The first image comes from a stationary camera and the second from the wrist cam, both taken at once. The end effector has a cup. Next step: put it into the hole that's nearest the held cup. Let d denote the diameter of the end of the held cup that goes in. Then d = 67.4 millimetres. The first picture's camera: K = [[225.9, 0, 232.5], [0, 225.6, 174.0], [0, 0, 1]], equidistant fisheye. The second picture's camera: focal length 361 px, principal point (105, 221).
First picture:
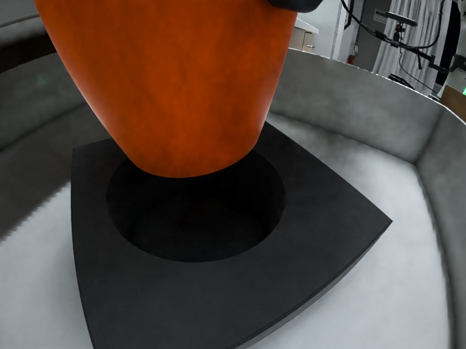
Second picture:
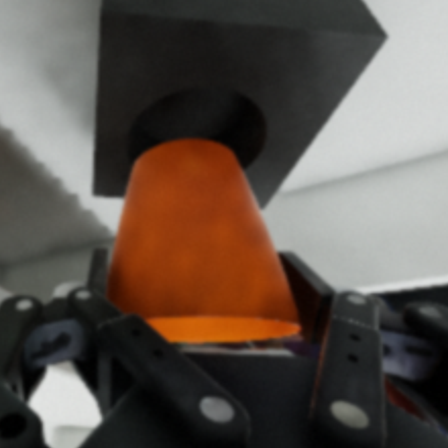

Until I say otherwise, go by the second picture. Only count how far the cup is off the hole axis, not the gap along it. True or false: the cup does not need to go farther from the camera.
False
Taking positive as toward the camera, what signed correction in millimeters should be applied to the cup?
-3.9 mm
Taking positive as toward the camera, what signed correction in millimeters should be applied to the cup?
-3.9 mm
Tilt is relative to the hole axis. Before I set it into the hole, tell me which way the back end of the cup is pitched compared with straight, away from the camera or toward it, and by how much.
Away from the camera by 9.9°
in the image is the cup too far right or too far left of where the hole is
too far left
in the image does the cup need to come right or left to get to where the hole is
right
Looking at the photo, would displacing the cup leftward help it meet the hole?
No
